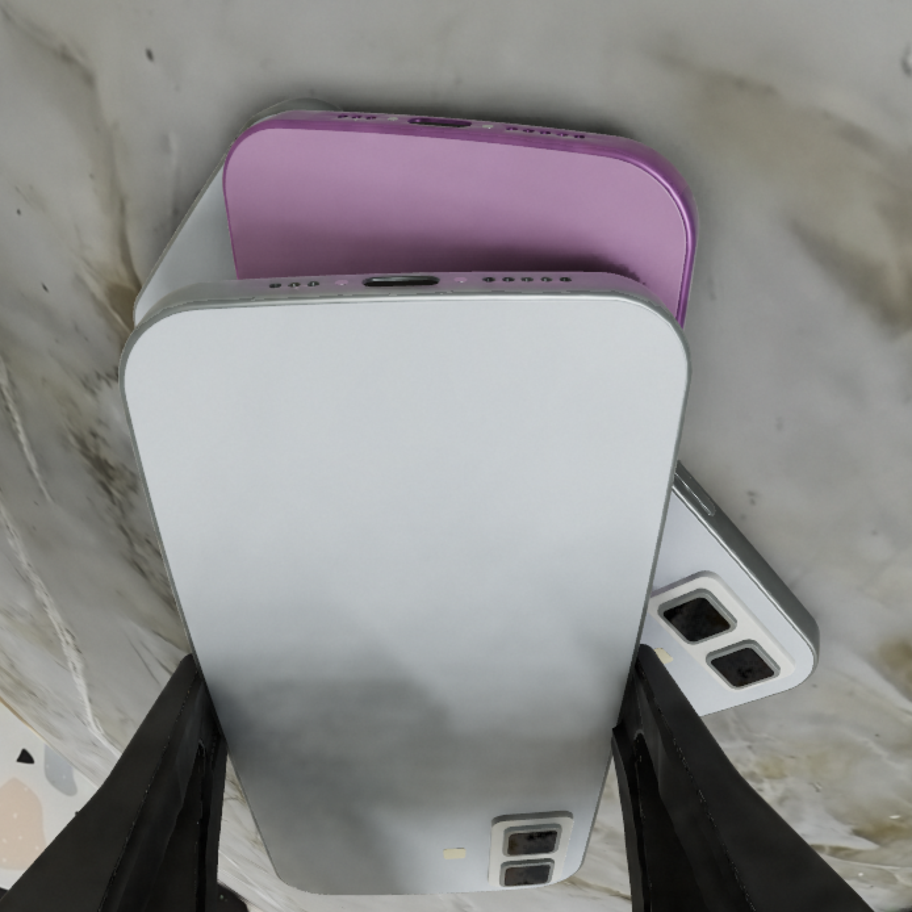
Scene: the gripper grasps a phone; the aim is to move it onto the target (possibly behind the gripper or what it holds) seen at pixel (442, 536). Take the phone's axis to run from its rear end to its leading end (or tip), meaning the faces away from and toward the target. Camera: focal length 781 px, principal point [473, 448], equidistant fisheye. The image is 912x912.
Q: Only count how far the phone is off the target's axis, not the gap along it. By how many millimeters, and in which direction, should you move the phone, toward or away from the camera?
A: 10.6 mm toward the camera

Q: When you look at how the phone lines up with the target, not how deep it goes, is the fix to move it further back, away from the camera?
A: No

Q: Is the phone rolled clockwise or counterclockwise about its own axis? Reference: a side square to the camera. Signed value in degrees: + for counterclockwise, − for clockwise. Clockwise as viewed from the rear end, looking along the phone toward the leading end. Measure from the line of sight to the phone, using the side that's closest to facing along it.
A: 1

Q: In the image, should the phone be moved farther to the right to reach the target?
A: No

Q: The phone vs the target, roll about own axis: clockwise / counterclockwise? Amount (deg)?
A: 0°

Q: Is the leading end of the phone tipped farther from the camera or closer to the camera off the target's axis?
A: farther

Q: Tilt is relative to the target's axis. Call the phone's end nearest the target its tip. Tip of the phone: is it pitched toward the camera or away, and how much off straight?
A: Away, 14°
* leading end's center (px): [418, 682]
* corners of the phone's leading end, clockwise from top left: [118, 284], [688, 271], [574, 859], [284, 869]
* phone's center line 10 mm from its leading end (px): [419, 727]
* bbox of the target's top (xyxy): [207, 118, 708, 780]
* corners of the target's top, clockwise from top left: [207, 118], [708, 162], [589, 780], [324, 697]
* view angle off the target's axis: 50°
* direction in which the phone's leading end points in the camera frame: [-0.07, -0.54, 0.84]
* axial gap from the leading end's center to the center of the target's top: 23.3 mm
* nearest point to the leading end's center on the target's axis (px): [389, 630]
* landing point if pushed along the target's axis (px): [464, 588]
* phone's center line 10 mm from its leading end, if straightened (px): [395, 727]
